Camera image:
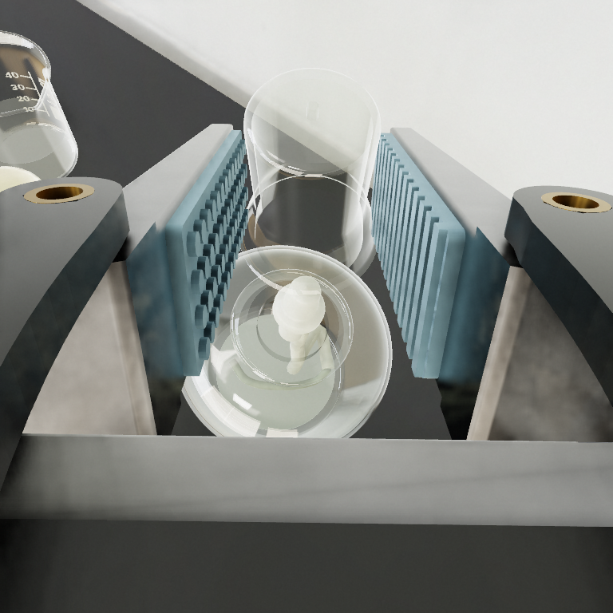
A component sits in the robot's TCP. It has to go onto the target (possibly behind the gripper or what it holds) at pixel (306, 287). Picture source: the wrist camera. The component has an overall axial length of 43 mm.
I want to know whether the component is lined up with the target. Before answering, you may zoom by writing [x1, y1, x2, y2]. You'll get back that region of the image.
[160, 120, 400, 360]
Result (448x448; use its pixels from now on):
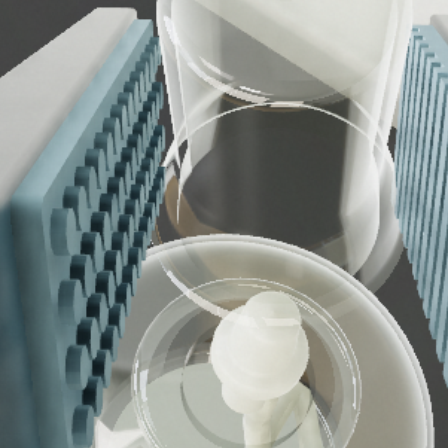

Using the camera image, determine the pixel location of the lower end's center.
(278, 212)

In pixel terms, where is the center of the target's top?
(273, 313)

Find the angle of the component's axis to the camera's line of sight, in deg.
30

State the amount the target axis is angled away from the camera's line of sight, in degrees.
25

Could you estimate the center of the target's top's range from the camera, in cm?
15.4 cm

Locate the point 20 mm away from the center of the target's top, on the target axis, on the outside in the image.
(293, 259)

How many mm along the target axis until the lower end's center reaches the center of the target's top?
33 mm

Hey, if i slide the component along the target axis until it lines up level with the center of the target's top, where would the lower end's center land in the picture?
(248, 311)

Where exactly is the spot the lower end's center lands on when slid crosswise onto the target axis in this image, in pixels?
(309, 214)

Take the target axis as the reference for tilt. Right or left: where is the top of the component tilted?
left

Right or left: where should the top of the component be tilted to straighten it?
right

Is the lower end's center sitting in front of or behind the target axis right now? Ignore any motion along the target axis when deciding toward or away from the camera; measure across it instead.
In front

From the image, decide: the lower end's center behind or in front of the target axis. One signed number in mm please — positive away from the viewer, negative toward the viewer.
-1
